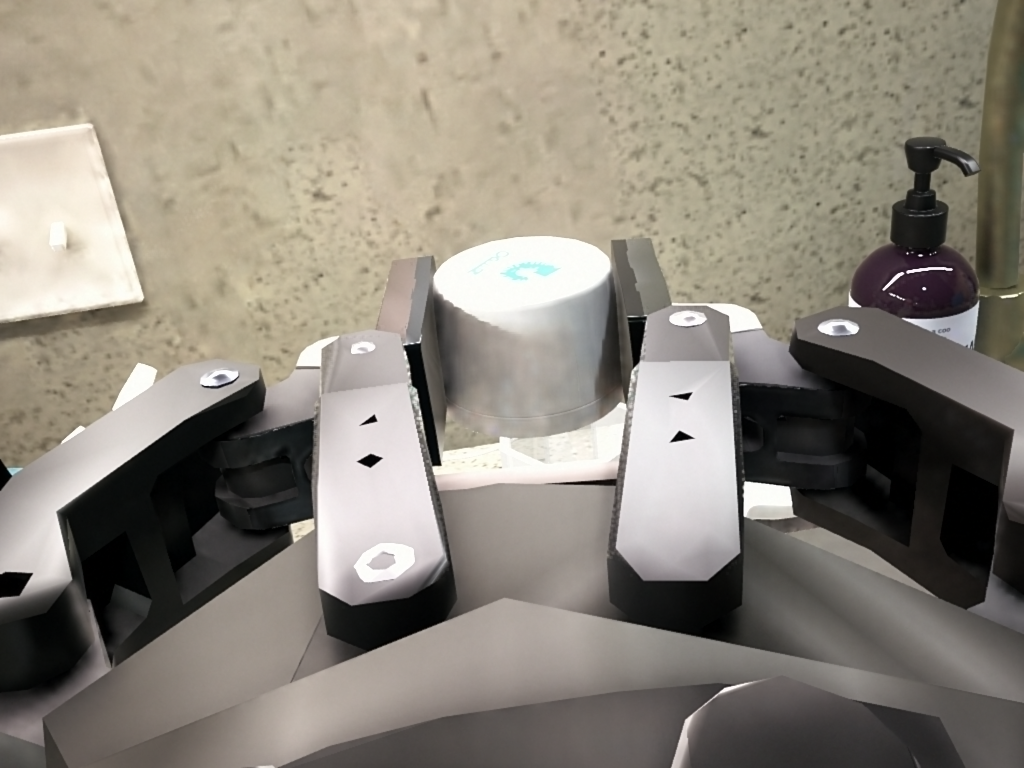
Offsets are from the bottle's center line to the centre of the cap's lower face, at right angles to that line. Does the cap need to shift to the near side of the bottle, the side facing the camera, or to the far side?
far
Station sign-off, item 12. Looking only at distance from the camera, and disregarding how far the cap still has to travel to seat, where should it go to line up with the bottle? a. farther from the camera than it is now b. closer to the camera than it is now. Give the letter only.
a
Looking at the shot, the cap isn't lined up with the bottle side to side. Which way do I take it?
Right
